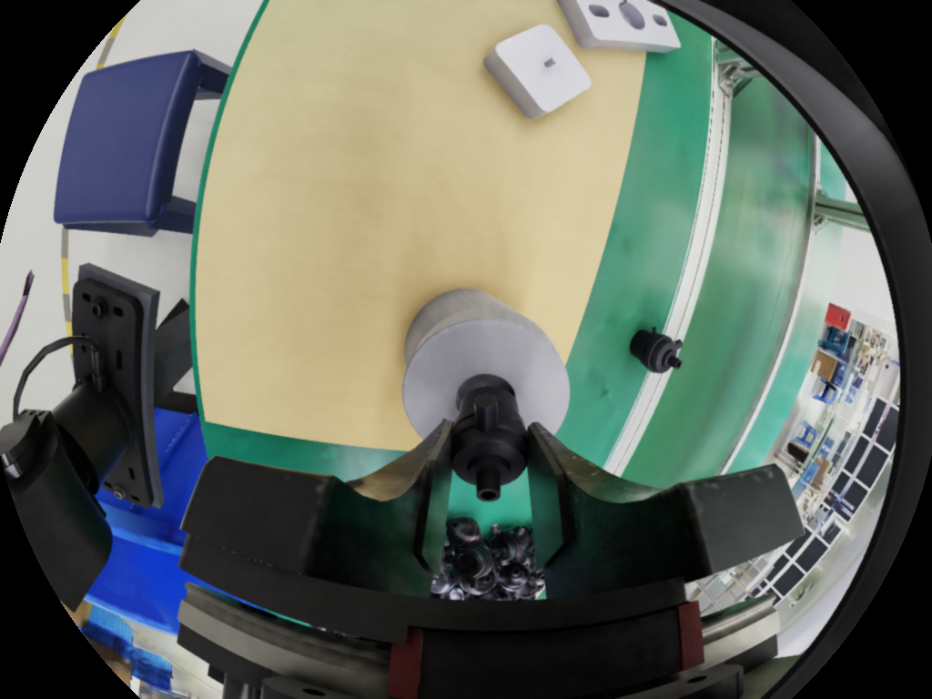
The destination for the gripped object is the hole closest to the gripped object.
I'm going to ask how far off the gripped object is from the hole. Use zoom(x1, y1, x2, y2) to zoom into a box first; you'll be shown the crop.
zoom(390, 310, 610, 530)
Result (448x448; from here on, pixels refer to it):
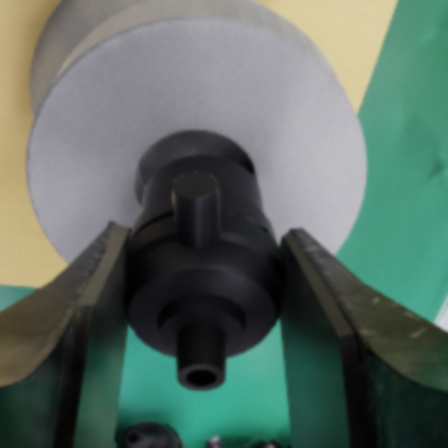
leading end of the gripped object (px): [202, 202]
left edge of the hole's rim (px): [134, 183]
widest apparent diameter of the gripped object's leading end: 118 px
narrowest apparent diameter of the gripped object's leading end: 90 px
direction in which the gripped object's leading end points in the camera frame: [0.06, -0.50, 0.86]
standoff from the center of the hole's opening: 4.8 mm
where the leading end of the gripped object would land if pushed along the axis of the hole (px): [202, 192]
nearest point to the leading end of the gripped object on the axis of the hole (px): [195, 195]
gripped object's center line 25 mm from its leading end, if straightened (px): [201, 264]
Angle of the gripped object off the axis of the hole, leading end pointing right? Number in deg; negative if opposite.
-0.8
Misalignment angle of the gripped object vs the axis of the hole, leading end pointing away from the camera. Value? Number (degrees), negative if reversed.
-9.7
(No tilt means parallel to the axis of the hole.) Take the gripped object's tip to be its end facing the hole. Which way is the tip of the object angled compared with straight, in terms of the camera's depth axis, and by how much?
Toward the camera, 9.7°
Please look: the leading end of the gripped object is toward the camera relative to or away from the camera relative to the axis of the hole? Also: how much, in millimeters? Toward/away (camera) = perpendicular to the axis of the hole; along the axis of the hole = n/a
1.8 mm away
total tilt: 9.7°
